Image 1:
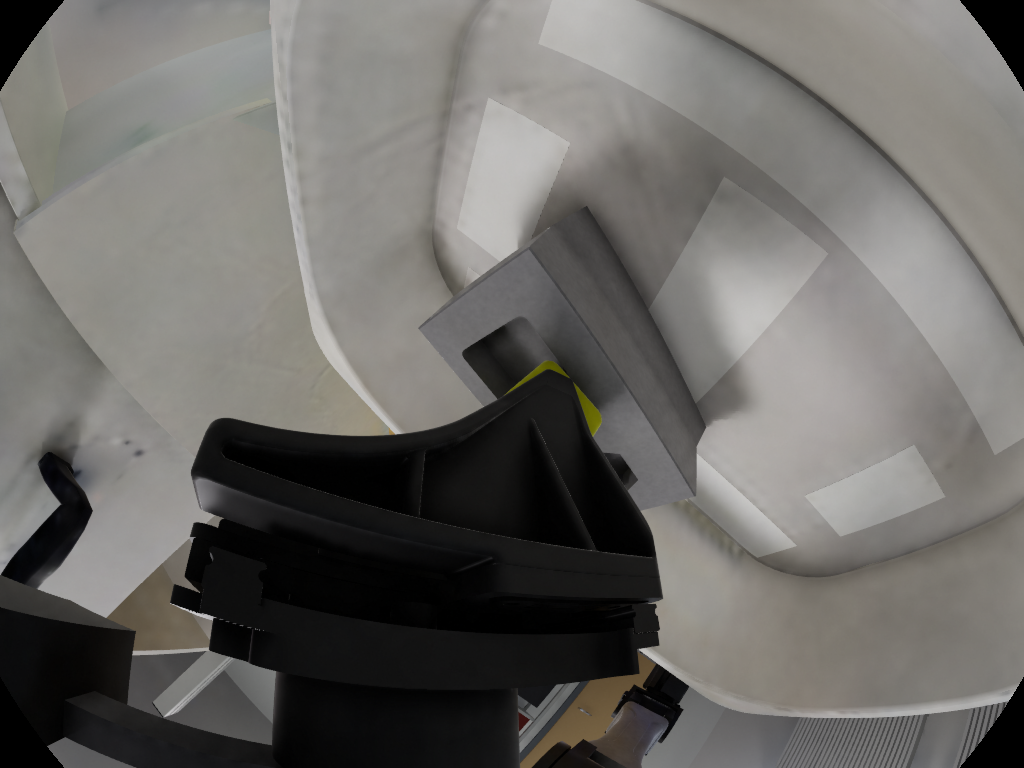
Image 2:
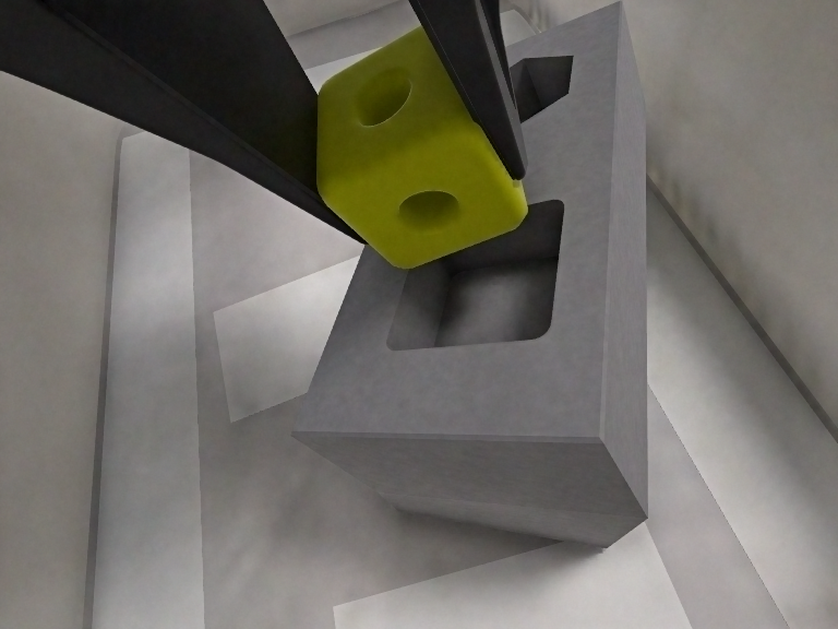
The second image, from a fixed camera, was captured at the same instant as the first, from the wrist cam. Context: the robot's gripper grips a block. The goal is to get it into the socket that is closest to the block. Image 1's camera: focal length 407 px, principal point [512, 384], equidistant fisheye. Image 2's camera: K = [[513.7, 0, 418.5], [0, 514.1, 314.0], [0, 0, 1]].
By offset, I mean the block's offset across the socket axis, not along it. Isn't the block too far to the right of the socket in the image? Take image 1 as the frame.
Yes
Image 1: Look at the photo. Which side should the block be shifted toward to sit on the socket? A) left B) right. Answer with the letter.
A
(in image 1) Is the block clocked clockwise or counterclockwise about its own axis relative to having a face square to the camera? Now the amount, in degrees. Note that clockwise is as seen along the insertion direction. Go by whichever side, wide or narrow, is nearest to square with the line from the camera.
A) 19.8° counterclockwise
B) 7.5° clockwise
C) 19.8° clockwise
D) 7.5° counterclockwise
B
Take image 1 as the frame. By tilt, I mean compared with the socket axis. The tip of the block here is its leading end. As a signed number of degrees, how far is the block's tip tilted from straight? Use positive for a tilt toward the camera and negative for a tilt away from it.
-3.9°
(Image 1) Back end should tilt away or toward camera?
away
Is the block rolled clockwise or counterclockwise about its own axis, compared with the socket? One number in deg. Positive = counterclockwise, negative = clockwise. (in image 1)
13.8
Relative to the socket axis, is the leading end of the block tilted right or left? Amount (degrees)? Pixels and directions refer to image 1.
right, 12.2°
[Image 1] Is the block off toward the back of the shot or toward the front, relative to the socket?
Toward the back
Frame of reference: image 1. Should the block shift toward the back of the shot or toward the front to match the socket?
Toward the front
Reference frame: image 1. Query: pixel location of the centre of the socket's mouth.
[516, 368]
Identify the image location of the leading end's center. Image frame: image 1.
[553, 406]
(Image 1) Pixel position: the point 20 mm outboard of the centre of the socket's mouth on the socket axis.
[499, 396]
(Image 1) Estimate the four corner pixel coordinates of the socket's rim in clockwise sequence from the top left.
[459, 352], [522, 313], [576, 385], [510, 414]
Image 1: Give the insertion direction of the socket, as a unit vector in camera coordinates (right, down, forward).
[0.33, -0.56, 0.76]
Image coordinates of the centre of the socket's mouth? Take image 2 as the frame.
[474, 274]
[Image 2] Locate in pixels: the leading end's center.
[454, 198]
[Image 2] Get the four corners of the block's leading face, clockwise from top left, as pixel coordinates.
[393, 174], [507, 121], [532, 227], [401, 276]
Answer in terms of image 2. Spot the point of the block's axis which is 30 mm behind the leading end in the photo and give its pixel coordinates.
[389, 108]
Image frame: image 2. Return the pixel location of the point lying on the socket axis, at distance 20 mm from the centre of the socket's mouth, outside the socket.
[431, 207]
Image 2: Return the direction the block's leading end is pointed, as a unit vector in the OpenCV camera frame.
[0.47, 0.39, 0.79]
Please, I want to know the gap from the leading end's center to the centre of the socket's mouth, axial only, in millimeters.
5 mm
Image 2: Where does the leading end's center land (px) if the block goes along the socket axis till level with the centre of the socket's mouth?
[464, 213]
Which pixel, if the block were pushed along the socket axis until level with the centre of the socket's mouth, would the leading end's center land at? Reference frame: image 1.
[557, 399]
